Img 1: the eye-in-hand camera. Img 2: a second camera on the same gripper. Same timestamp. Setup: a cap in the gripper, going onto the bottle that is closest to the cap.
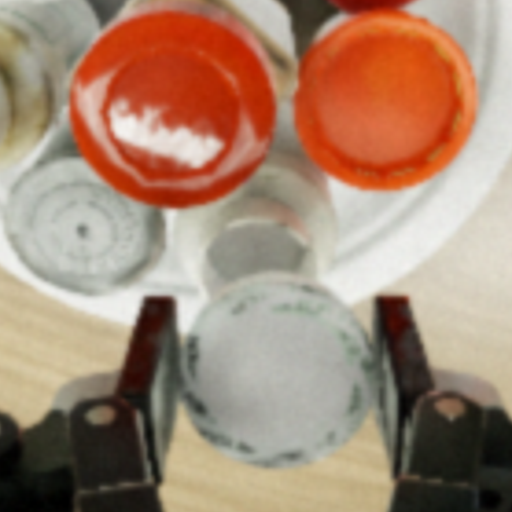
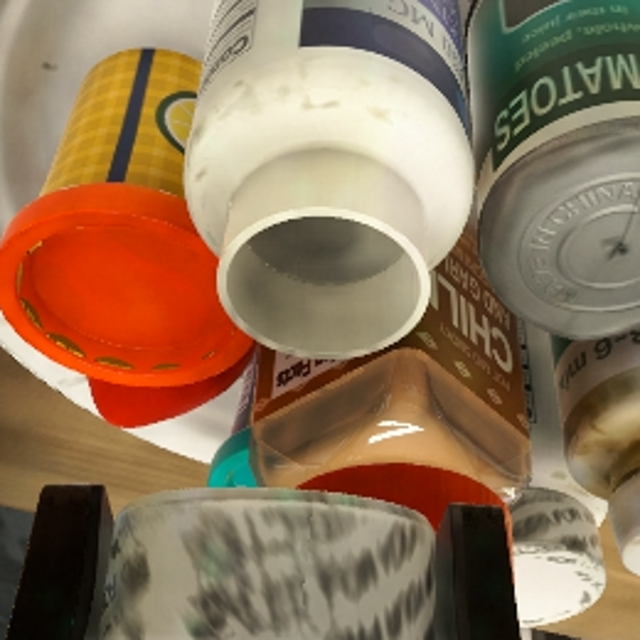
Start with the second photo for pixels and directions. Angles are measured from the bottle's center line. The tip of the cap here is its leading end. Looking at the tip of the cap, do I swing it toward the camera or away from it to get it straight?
Away
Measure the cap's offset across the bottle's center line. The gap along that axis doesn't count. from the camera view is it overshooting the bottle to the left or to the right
to the left
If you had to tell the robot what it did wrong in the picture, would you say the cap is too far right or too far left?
I'd say it's too far left.
